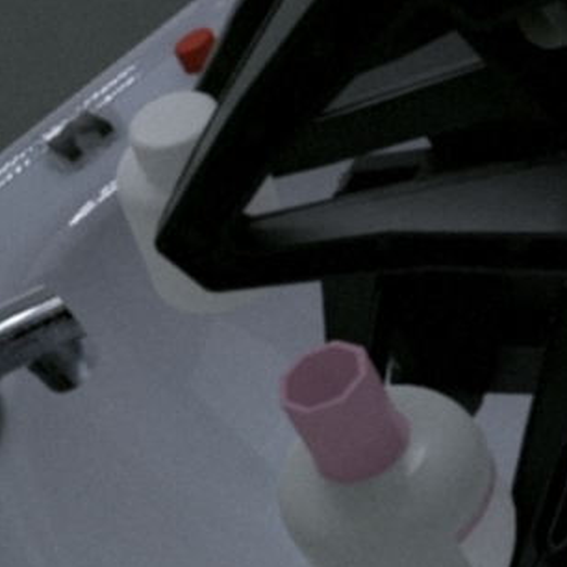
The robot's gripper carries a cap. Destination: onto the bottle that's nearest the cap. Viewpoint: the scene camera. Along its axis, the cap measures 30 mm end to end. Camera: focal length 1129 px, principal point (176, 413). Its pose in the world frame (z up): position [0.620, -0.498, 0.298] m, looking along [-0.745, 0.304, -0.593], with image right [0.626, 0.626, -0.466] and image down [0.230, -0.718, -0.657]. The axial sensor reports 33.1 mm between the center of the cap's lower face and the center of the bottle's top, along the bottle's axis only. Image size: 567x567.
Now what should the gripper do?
Tilt the cap's rear end 9° left and 10° farther from the camera, pivoting on its leading end. Move the cap 5.1 mm right and 1.2 mm farther from the camera. Then push it straight on.

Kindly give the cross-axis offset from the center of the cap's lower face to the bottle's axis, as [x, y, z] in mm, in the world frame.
[1.5, 5.0, 0.0]

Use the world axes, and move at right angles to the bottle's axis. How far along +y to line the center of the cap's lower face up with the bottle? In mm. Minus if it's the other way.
+5.0

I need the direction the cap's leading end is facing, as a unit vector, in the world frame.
[-0.23, -0.05, -0.97]

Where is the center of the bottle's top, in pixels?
(321, 376)

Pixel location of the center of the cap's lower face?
(221, 262)

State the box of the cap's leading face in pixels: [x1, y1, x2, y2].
[153, 214, 290, 313]

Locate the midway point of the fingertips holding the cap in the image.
(208, 201)

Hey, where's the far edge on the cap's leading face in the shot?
(200, 222)

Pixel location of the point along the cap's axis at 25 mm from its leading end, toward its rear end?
(180, 142)

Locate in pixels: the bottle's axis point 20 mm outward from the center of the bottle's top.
(277, 298)

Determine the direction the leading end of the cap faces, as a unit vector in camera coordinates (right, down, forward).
[0.27, 0.62, 0.73]

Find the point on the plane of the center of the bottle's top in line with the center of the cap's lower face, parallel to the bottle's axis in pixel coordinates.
(300, 393)
